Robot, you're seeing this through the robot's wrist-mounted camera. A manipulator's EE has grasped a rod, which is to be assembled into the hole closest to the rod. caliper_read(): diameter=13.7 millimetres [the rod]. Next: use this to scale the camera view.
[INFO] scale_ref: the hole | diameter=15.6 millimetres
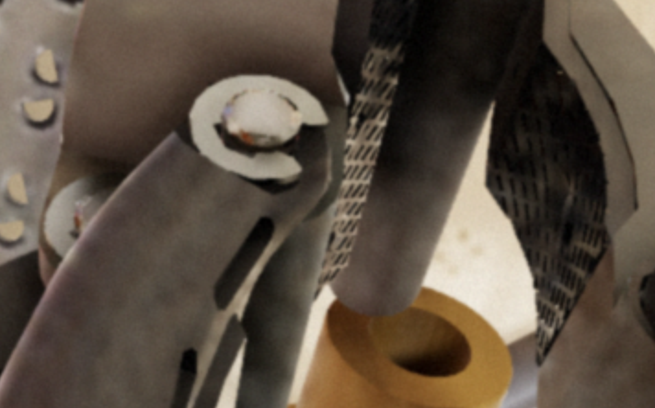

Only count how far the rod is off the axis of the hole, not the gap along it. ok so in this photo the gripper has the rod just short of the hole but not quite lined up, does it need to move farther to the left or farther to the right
farther to the right
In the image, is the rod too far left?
Yes
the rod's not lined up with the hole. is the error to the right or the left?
to the left
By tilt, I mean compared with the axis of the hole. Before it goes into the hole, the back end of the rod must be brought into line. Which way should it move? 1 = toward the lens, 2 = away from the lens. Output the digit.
2
